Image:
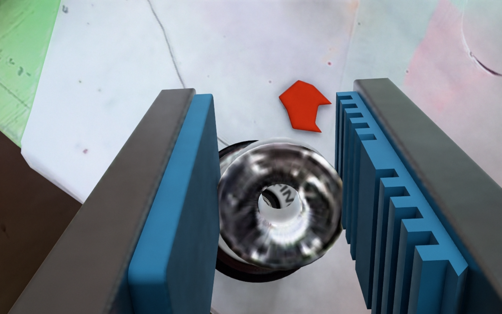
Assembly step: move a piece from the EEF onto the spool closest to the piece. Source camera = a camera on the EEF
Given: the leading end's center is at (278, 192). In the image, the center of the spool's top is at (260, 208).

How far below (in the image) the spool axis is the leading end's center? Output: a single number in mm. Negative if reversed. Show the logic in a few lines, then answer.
Leading end at (278, 192), spool at (260, 208)
Gap along the axis ≈ 29.6 mm
Pushed straight on, it lands at (263, 201)
Its miss has a component of 7.0 px toward the top of the picture
Scale that way ≈ 4.08 px/mm
Offset = 7.0 / 4.08 = 1.7 mm
Answer: -1.7
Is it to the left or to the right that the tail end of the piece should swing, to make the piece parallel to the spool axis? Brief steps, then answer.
Leading end at (278, 192)
10 mm back along its center line: (280, 209)
If it were straight, that would be at (286, 187)
The difference has a component of 5.8 px to the left
At about 6.05 px/mm, that's 5.8 / 6.05 = 1.0 mm
Its tail end leans asin(1.0 / 10) = 6° that way, so its leading end points to the right
Answer: right
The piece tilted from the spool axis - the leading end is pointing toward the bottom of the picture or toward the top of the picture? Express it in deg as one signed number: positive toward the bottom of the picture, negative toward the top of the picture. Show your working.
Leading end at (278, 192)
10 mm back along its center line: (280, 209)
If it were straight, that would be at (286, 187)
The difference has a component of 21.2 px toward the bottom of the picture
At about 6.11 px/mm, that's 21.2 / 6.11 = 3.5 mm
Its tail end leans asin(3.5 / 10) = 20° that way, so its leading end points toward the top of the picture
Answer: -20
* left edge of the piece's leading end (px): (221, 190)
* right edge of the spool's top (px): (324, 208)
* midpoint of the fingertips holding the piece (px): (276, 147)
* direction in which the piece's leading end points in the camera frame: [0.03, -0.20, 0.98]
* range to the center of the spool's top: 11.7 cm
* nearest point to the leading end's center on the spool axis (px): (274, 201)
